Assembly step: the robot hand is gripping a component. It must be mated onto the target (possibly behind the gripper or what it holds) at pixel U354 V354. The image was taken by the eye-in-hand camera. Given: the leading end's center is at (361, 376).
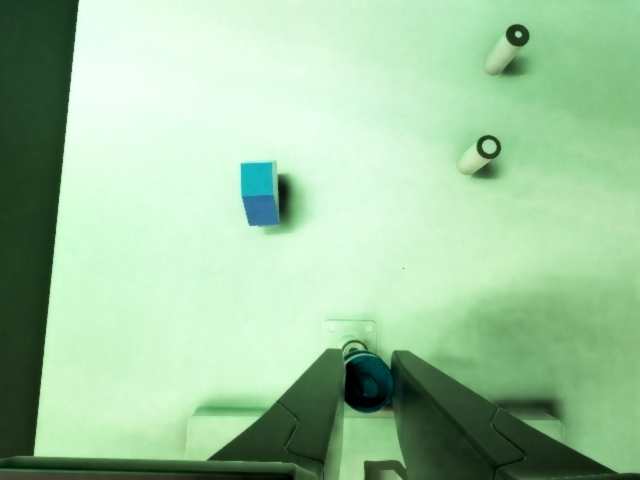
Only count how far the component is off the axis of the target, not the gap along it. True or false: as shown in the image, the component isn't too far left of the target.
True
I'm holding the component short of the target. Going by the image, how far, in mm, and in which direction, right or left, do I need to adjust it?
1 mm, left
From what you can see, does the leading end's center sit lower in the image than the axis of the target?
yes
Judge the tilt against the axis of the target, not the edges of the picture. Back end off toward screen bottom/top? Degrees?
Toward screen top, 5°
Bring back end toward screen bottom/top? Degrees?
Toward screen bottom, 5°
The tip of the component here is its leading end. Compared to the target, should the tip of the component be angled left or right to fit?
Left.
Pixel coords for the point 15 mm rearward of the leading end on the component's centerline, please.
(366, 384)
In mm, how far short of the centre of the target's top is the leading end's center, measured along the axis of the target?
Can't tell exactly when looking along the axis: probably 0 to 13 mm. A look from the side would help.
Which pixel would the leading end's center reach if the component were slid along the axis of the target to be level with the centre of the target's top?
(358, 371)
